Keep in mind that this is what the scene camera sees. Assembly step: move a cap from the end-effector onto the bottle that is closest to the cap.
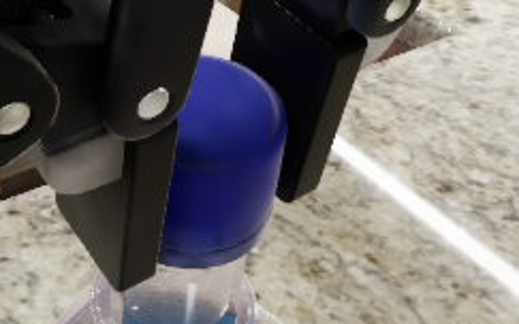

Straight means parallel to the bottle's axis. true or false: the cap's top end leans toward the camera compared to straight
true
